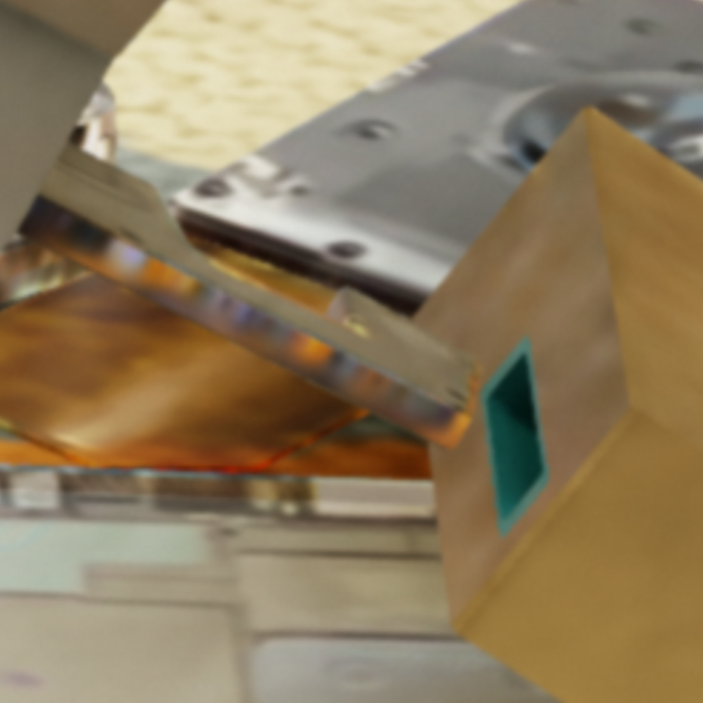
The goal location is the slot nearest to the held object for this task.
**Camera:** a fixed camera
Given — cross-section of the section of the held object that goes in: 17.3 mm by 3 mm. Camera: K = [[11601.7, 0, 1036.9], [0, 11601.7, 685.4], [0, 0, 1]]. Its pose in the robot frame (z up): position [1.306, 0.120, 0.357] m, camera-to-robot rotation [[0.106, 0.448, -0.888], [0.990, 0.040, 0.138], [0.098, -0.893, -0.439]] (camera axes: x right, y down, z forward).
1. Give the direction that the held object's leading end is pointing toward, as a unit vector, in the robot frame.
[0.08, 0.91, -0.42]
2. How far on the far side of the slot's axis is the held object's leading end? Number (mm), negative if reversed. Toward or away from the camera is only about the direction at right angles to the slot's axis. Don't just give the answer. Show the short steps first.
Leading end at (478, 411), slot at (514, 435)
Gap along the axis ≈ 4.5 mm
Pushed straight in, it lands at (532, 447)
Its miss has a component of 21.8 px nearer to the camera
Scale that way ≈ 4.68 px/mm
Offset = 21.8 / 4.68 = 4.7 mm
Final answer: -4.7
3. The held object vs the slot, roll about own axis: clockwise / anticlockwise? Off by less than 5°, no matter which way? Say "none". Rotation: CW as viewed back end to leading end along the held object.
anticlockwise
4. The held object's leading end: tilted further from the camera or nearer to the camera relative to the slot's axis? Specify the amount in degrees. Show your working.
If it were straight, the held object would be seen about 72° from end-on
It's seen about 79° from end-on
Its back end leans 79 - 72 = 7° further from the camera, so its leading end points nearer to the camera
Final answer: 7° nearer
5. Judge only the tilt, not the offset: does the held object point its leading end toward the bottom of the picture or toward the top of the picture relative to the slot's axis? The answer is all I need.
up
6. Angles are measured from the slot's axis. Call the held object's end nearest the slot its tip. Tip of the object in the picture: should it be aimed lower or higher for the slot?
lower
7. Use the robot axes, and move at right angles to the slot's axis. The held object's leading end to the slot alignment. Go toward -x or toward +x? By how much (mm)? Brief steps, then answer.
Move toward the bottom of the picture ≈ 0.0 mm, along [0.32, -0.51, -0.80]
Move further from the camera ≈ 4.7 mm, along [-0.95, -0.17, -0.27]
x: 0.0 × 0.32 + 4.7 × -0.95 = -4.5 mm
Final answer: 4.5 mm -x
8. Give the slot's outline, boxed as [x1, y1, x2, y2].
[486, 350, 543, 522]
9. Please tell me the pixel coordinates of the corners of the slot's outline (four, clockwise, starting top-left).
(525, 350), (543, 473), (502, 522), (486, 398)
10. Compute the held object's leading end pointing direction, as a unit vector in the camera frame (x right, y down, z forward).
[0.86, 0.45, 0.23]
